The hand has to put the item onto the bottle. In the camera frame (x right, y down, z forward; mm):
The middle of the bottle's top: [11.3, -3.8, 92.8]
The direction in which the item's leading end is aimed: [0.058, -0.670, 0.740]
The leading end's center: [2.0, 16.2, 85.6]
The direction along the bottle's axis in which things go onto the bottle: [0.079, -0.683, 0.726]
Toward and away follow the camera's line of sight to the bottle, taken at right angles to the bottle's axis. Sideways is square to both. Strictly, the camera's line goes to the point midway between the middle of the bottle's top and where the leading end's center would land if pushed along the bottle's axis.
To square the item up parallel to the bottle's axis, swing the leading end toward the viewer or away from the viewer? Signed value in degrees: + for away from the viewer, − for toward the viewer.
-1

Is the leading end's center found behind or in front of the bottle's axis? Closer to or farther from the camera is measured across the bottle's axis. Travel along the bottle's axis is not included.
Behind

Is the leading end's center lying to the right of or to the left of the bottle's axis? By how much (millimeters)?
8.0 mm left

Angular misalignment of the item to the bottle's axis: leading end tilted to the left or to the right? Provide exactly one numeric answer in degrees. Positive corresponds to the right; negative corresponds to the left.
-1
